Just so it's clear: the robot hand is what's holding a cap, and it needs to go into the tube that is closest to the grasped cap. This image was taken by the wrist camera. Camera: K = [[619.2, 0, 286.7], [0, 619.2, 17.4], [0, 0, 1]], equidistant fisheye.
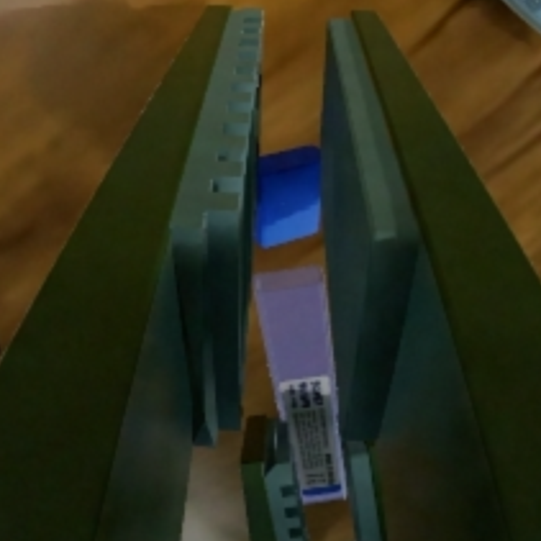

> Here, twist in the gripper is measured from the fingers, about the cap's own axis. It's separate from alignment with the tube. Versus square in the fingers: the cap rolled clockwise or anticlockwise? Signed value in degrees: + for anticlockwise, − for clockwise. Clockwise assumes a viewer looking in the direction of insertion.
28

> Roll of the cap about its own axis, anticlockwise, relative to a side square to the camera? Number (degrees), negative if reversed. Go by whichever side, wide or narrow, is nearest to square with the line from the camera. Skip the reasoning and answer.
29

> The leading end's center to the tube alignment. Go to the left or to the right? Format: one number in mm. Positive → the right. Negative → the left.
-1

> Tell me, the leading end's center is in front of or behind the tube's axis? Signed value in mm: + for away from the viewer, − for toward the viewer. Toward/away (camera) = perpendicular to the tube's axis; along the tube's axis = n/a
0

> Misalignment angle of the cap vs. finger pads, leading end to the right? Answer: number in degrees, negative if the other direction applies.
0

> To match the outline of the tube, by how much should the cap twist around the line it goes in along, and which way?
Clockwise, 23°.

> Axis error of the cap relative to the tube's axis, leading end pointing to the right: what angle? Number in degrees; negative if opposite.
-8

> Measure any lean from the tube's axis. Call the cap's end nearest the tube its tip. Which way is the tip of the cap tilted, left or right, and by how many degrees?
Left, 8 degrees
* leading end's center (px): [285, 234]
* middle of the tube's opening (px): [288, 279]
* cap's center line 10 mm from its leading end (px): [287, 175]
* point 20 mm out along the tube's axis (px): [271, 168]
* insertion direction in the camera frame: [0.11, 0.94, 0.31]
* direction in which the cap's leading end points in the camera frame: [-0.03, 0.95, 0.30]
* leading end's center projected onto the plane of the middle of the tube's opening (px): [292, 278]
